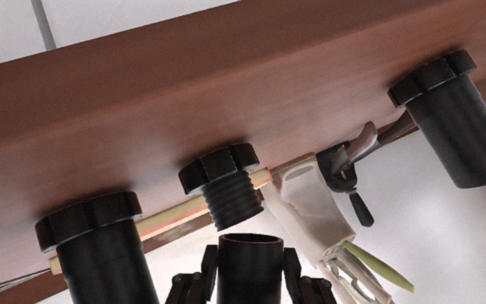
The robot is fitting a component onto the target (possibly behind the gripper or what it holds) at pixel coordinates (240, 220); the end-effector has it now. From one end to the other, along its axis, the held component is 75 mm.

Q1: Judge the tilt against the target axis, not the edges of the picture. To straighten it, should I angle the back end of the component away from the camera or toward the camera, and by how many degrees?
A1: Toward the camera, 2 degrees
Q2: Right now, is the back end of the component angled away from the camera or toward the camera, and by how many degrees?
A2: Away from the camera, 2 degrees
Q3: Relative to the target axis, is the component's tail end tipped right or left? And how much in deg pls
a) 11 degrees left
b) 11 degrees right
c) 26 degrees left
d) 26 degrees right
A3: c
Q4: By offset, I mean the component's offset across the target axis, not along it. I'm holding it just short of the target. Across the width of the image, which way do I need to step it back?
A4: To the left.
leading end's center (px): (251, 237)
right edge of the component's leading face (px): (283, 239)
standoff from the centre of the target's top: 13 mm
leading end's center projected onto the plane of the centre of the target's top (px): (243, 219)
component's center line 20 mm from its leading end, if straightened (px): (263, 266)
